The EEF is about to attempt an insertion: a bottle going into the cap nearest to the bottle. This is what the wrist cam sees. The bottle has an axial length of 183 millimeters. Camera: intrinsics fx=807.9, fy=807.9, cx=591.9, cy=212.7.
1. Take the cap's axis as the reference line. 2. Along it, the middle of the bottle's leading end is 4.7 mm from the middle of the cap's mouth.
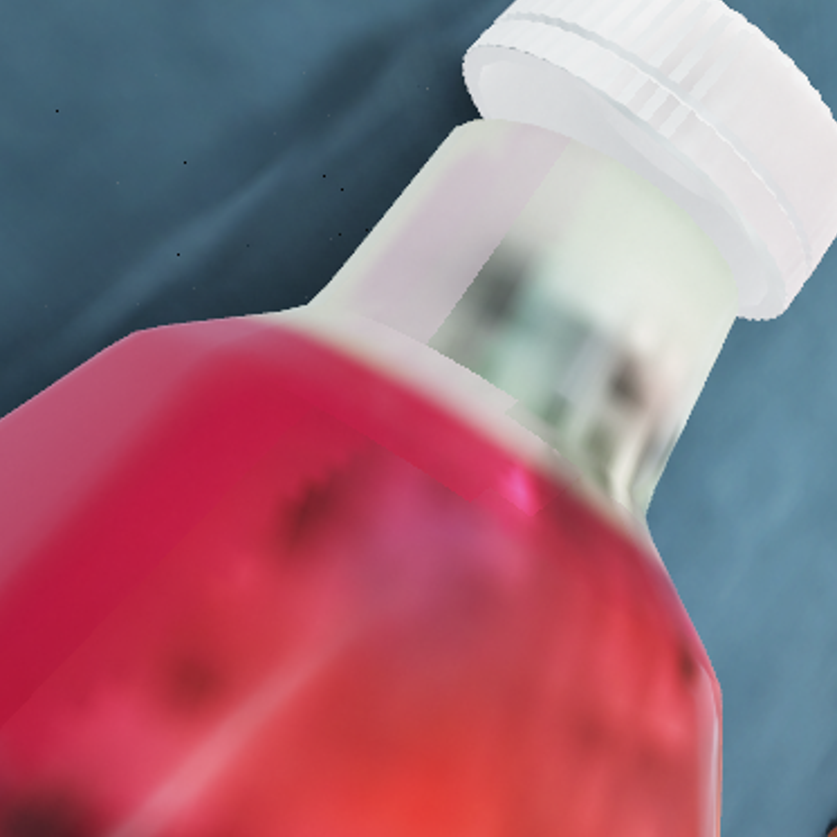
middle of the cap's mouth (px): (616, 191)
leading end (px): (587, 234)
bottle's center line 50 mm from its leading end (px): (252, 759)
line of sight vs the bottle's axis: 67°
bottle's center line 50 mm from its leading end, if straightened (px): (213, 680)
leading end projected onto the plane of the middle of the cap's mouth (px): (616, 199)
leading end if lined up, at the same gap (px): (586, 227)

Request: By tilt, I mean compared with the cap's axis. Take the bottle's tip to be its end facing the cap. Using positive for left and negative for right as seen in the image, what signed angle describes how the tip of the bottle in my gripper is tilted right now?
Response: 7°

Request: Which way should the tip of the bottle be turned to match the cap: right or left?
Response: Right

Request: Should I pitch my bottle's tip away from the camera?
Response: No.
